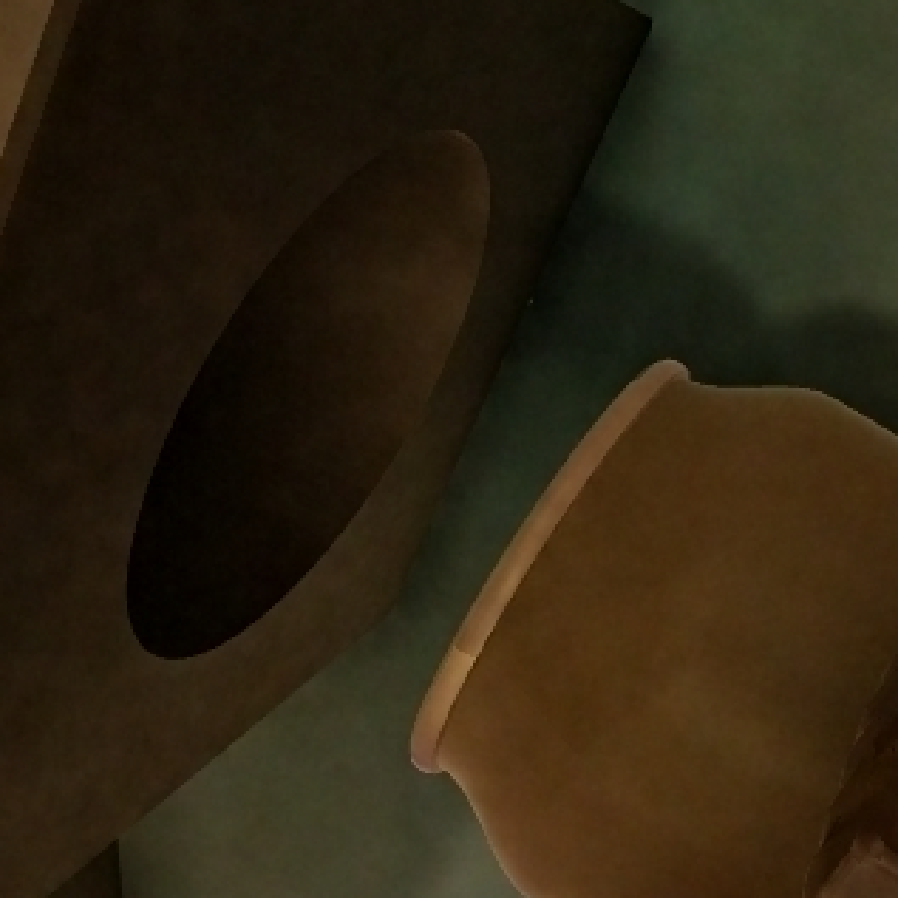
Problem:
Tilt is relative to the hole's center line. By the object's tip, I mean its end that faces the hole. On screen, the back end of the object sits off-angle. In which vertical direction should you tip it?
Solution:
Up
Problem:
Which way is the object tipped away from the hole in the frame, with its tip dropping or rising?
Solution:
rising
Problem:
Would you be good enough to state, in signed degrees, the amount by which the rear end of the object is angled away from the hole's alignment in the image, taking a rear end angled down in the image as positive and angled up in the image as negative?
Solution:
+4°
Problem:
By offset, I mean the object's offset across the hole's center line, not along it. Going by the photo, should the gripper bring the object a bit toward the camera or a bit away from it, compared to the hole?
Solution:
A bit toward the camera, 3.0 mm.
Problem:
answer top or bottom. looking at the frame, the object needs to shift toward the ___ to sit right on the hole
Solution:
top
